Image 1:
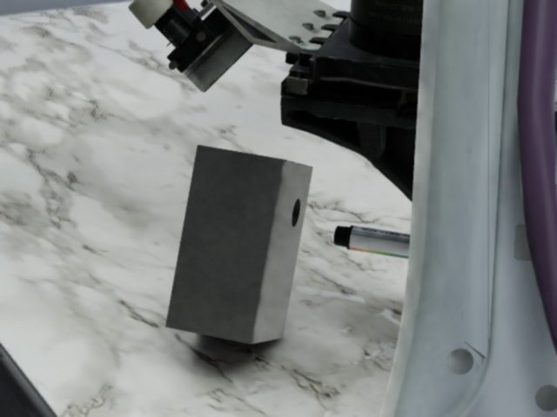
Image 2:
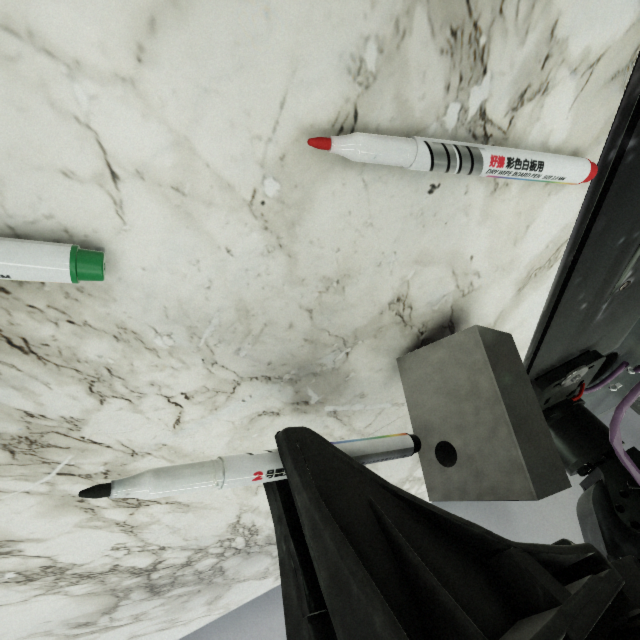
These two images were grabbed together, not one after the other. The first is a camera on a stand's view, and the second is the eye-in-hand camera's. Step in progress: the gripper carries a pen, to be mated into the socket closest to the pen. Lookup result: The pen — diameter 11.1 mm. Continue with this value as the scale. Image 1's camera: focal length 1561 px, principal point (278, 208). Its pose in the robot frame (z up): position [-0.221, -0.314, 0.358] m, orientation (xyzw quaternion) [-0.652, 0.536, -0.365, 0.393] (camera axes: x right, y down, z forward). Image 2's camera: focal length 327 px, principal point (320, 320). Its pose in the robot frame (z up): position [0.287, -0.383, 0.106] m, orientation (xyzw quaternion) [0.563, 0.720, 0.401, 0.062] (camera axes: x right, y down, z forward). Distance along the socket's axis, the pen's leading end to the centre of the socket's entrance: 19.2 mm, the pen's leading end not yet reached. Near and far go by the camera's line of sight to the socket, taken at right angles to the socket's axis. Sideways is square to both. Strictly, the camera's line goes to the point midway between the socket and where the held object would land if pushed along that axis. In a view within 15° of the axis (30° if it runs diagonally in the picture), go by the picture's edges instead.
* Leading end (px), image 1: (335, 235)
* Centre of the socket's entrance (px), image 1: (296, 212)
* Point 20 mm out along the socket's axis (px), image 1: (339, 220)
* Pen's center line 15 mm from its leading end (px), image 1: (368, 240)
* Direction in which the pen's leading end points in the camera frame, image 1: [-0.96, -0.15, 0.25]
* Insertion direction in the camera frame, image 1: [-0.95, -0.17, 0.24]
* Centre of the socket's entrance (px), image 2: (445, 453)
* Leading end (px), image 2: (414, 443)
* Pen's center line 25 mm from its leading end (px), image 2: (380, 448)
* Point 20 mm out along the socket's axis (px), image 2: (421, 457)
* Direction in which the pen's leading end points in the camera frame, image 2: [0.80, 0.13, 0.59]
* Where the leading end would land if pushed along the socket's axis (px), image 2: (437, 440)
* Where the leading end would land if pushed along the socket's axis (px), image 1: (294, 227)
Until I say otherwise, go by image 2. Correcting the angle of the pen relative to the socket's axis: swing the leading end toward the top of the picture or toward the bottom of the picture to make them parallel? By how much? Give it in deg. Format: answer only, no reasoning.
1° down
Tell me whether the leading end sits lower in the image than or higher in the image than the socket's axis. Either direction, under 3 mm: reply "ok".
Higher
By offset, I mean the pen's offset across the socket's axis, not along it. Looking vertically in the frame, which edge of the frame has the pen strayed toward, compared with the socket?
The top edge
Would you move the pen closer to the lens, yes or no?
Yes
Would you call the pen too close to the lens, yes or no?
No
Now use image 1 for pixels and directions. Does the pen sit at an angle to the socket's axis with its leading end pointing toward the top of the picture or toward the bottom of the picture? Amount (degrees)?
1° down
